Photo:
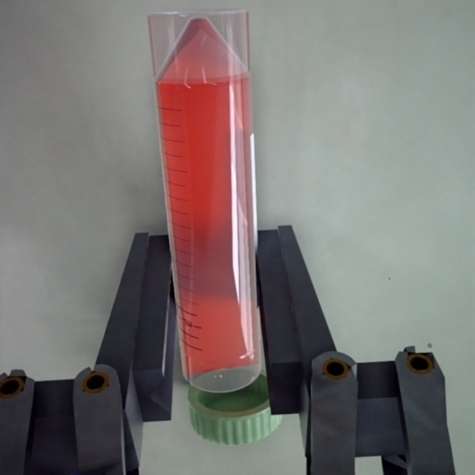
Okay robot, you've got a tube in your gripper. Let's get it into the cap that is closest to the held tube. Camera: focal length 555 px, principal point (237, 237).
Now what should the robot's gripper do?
Swing the tube's tail end 7° away from the viewer, pivoting on its leading end. Shift the tube 4 mm to the right and 4 mm away from the viewer. Then slide it straight in.

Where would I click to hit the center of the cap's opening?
(234, 389)

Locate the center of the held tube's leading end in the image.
(222, 367)

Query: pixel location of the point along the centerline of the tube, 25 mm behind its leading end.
(218, 306)

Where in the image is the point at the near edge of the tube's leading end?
(223, 393)

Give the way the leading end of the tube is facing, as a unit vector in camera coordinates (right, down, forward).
[0.04, 0.91, 0.41]

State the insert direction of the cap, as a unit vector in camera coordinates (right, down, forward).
[0.06, 0.96, 0.29]

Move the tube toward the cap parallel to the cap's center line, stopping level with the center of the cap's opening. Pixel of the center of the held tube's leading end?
(224, 397)
